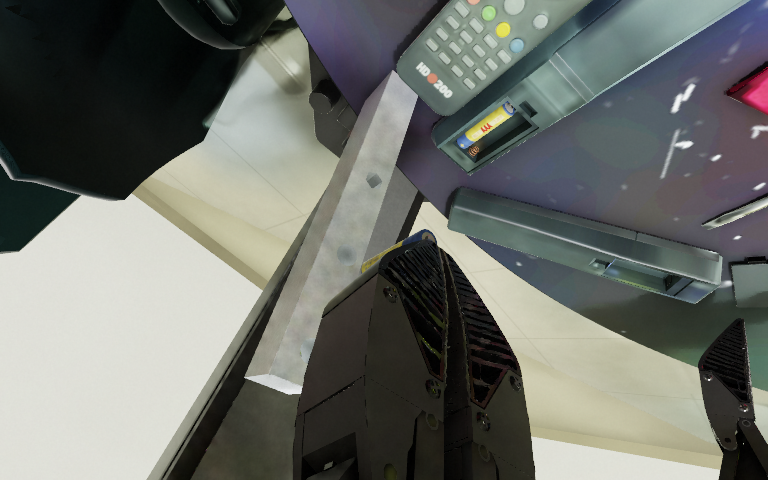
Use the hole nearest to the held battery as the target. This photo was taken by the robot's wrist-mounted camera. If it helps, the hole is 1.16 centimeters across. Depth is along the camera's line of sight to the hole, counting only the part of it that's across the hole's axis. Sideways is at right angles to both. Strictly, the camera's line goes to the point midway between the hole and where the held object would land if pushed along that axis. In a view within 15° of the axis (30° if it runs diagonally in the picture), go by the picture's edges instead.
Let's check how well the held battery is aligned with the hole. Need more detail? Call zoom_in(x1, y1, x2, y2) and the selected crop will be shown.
zoom_in(290, 210, 420, 340)
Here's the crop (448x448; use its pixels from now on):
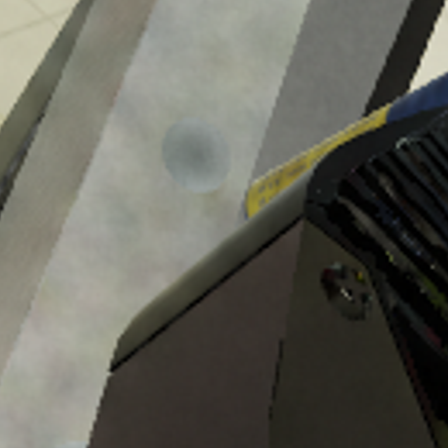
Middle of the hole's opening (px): (197, 154)
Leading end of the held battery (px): (272, 213)
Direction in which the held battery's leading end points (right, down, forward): [-0.59, 0.36, 0.72]
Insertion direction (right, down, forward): [-0.55, 0.31, 0.78]
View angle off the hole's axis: 33 degrees
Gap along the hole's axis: 12 mm
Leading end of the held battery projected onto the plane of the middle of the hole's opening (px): (229, 233)
